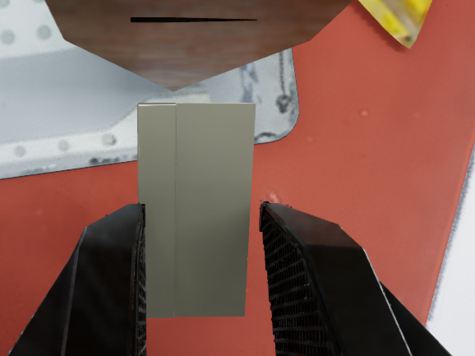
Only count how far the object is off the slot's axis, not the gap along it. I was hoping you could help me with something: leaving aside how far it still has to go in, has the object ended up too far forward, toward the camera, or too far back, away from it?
forward

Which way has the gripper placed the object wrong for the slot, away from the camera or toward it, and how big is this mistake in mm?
Toward the camera, 2 mm.

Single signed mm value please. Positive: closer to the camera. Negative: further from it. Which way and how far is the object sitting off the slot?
2

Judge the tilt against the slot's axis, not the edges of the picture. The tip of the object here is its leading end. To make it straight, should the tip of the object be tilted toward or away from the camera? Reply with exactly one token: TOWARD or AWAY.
AWAY

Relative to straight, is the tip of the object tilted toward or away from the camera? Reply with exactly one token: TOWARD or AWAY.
TOWARD

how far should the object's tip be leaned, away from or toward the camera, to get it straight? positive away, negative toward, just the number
+17°
